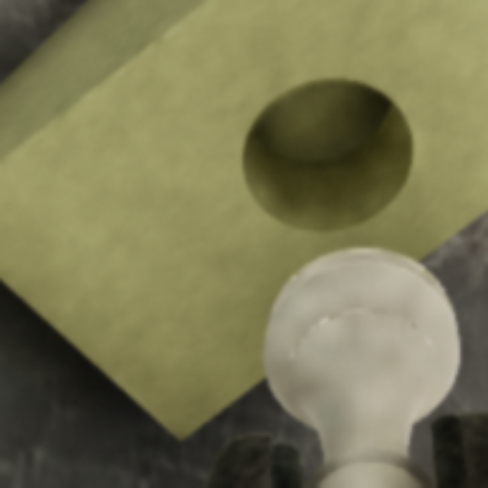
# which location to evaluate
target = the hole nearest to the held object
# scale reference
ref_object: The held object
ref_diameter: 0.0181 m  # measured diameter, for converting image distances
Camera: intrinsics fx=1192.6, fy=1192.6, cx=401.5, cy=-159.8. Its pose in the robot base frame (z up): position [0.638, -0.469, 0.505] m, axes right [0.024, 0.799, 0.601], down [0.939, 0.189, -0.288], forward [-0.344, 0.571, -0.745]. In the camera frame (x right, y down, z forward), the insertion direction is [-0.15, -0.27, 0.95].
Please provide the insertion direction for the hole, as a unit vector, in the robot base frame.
[-0.59, 0.37, -0.72]
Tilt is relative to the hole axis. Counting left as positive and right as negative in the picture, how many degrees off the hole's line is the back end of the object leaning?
5°
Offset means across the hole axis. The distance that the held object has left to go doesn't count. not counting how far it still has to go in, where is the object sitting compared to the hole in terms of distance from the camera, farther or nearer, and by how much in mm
nearer, 2.0 mm
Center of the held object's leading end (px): [361, 323]
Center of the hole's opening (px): [328, 156]
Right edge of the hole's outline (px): [412, 139]
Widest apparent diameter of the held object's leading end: 186 px
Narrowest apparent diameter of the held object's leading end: 157 px
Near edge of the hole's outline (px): [315, 80]
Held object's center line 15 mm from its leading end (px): [365, 442]
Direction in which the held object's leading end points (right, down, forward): [-0.06, -0.28, 0.96]
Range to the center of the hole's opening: 15.2 cm
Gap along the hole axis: 34.0 mm
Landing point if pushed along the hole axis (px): [328, 142]
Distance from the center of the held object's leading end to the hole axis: 2.0 mm
